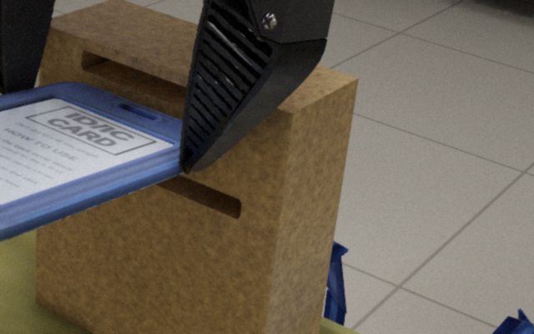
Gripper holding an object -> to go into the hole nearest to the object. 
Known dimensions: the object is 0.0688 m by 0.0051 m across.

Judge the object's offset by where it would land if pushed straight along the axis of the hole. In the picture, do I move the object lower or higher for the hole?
Move it higher in the picture.
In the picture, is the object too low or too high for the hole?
It's too low in the picture.
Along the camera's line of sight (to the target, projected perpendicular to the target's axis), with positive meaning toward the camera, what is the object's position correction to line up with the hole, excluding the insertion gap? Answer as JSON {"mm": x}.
{"mm": 4.0}
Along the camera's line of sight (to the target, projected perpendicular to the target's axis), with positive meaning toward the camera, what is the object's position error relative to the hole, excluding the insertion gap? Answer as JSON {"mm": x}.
{"mm": -4.0}
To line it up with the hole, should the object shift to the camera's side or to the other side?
the camera's side
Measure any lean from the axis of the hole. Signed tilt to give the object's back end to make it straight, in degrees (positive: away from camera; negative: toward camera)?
+4°
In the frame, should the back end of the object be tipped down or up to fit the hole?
down
